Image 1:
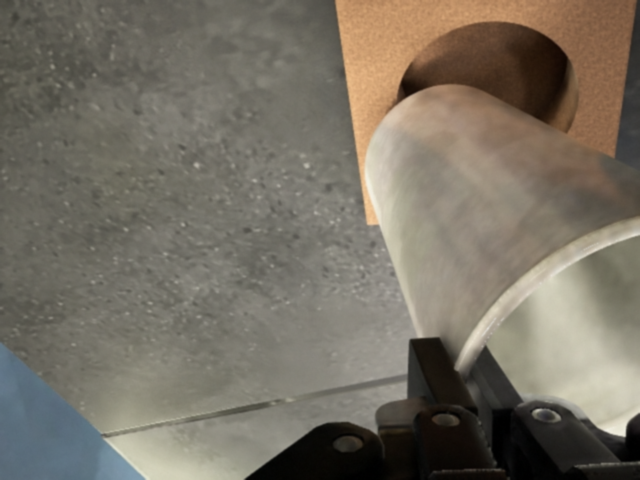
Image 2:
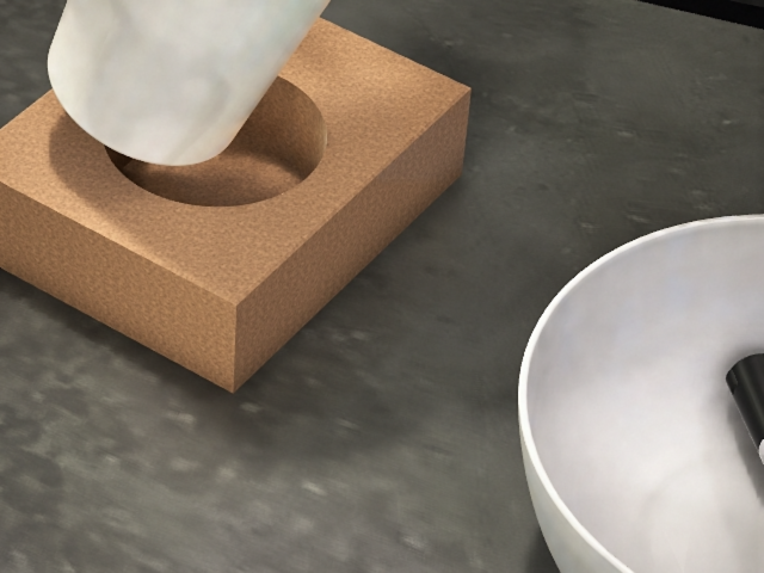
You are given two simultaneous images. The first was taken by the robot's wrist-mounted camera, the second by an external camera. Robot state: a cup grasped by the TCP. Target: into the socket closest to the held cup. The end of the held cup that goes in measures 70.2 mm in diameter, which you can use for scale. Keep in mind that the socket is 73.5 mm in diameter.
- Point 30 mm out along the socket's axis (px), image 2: x=217, y=60
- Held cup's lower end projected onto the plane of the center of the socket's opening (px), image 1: x=440, y=139
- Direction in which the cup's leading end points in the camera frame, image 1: [-0.16, -0.46, 0.87]
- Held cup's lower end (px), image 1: x=440, y=160
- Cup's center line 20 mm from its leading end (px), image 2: x=163, y=51
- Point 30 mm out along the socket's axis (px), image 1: x=488, y=146
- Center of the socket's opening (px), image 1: x=485, y=106
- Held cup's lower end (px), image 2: x=141, y=94
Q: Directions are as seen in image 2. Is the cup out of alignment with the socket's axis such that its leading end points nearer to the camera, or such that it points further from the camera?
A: Further
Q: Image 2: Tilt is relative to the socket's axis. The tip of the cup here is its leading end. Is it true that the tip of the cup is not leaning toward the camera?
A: Yes
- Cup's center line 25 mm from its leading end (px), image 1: x=460, y=183
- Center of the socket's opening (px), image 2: x=215, y=132
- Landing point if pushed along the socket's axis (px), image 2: x=141, y=131
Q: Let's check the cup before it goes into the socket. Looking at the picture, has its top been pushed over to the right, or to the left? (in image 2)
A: Right
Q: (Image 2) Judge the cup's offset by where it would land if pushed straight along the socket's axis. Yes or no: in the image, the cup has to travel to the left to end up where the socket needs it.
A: No
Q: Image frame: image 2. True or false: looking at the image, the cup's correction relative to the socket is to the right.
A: True
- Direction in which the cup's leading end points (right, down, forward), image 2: [-0.42, 0.64, 0.64]
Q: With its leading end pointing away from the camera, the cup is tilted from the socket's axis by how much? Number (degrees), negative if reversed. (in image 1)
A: 11
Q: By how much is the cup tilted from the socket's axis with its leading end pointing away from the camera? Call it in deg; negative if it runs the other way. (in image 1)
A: 11
